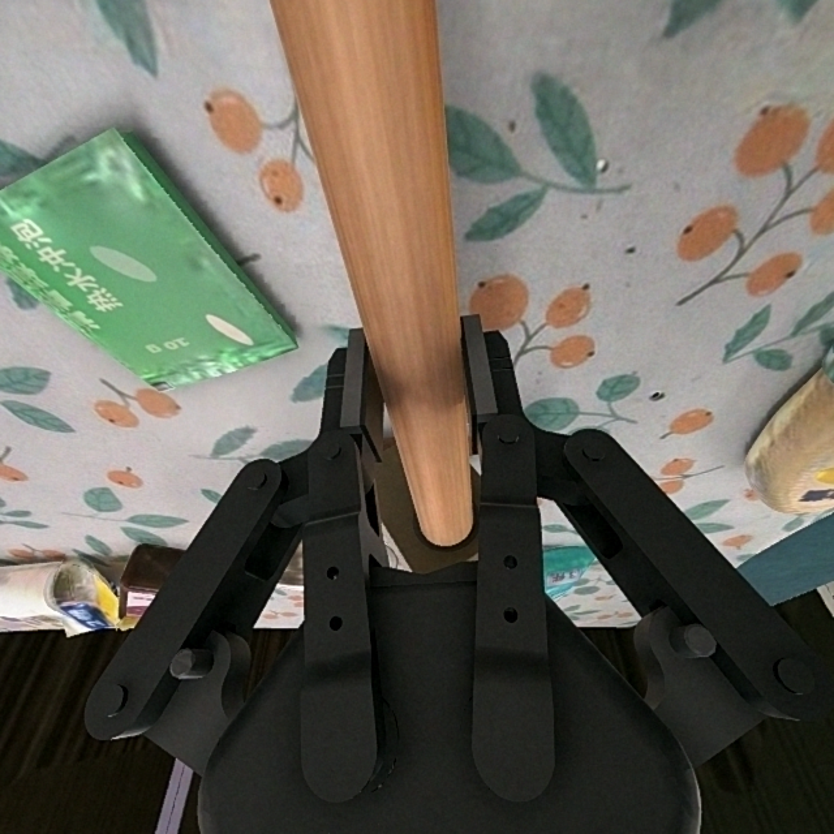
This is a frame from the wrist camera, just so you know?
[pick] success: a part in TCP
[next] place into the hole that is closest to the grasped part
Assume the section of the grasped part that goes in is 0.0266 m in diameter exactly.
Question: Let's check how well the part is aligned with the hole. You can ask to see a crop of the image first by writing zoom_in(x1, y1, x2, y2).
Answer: zoom_in(350, 360, 570, 580)
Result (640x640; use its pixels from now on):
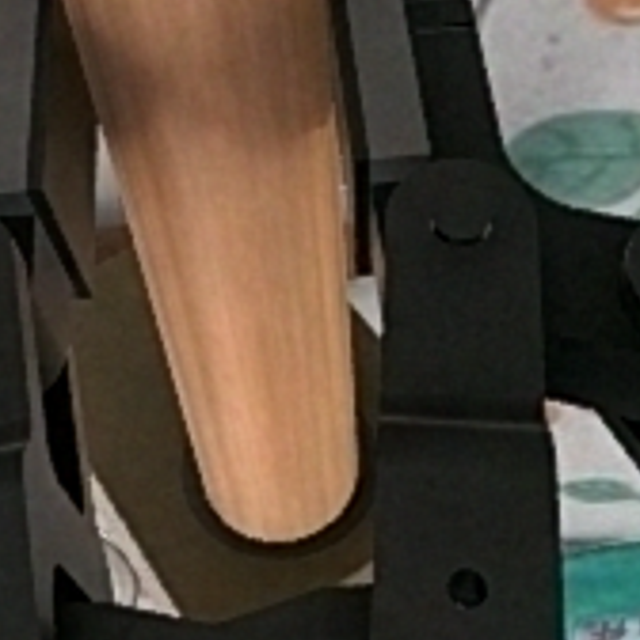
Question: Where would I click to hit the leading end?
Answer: (279, 469)
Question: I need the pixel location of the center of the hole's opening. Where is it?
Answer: (279, 462)
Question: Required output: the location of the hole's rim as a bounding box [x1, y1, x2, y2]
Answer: [197, 388, 364, 541]
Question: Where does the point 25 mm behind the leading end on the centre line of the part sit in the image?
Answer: (266, 394)
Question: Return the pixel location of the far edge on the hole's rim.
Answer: (266, 389)
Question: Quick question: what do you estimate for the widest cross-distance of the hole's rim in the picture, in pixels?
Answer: 167
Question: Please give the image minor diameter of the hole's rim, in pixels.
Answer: 153
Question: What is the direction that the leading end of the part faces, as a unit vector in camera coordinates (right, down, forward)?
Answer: [0.14, 0.66, 0.74]
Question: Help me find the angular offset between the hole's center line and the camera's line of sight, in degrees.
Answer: 26.2
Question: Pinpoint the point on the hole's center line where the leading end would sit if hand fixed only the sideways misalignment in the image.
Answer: (278, 455)
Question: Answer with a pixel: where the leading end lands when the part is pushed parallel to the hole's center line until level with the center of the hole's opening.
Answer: (281, 476)
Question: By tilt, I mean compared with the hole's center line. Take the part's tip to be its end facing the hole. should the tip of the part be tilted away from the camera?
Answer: yes
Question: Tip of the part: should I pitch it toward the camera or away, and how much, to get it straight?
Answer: Away, 1.6°
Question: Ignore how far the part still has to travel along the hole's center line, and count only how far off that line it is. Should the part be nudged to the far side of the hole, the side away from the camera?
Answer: Yes
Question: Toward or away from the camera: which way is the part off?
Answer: Toward the camera
